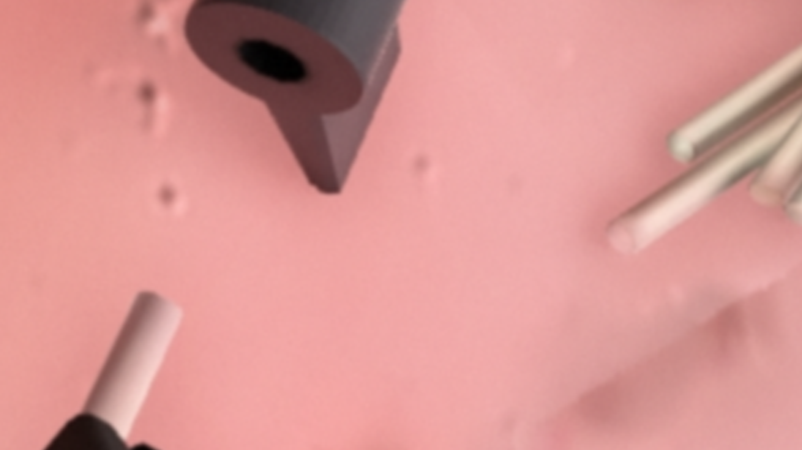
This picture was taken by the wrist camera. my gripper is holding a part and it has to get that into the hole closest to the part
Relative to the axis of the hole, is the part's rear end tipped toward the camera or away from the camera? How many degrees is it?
4° away

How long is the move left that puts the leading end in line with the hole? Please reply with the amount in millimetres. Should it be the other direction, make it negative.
0
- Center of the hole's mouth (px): [272, 61]
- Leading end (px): [161, 300]
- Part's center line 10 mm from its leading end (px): [118, 391]
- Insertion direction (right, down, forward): [0.41, -0.88, 0.25]
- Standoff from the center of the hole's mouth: 28 mm
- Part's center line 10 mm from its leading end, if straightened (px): [119, 391]
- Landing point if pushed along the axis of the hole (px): [270, 60]
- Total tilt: 4°
